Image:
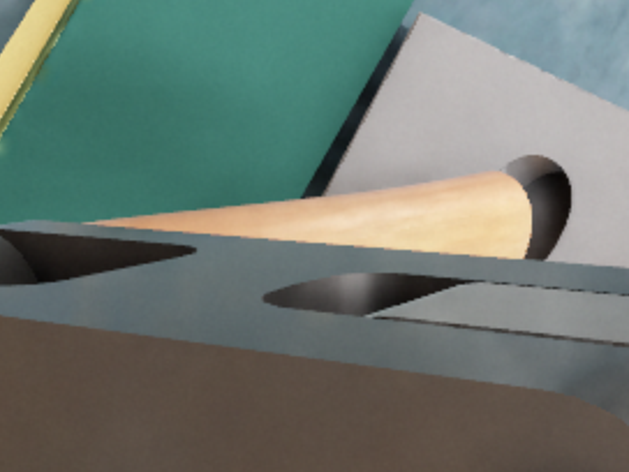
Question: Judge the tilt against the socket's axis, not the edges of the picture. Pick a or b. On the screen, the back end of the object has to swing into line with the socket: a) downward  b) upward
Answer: b

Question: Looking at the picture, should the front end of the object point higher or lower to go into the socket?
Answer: lower

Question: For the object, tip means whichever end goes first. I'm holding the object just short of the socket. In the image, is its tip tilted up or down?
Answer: Up

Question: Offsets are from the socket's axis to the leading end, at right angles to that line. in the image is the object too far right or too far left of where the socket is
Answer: too far left

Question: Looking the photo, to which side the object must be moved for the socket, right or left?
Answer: Right

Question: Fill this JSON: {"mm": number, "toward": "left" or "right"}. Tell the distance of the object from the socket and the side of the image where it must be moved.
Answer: {"mm": 1.0, "toward": "right"}

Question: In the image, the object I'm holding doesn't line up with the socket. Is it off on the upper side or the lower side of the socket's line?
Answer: lower

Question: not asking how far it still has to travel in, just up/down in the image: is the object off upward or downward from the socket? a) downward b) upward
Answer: a

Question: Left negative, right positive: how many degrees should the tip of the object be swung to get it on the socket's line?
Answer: -13°

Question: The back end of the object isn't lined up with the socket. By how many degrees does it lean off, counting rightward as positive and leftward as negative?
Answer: -13°

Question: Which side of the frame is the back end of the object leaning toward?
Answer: Left
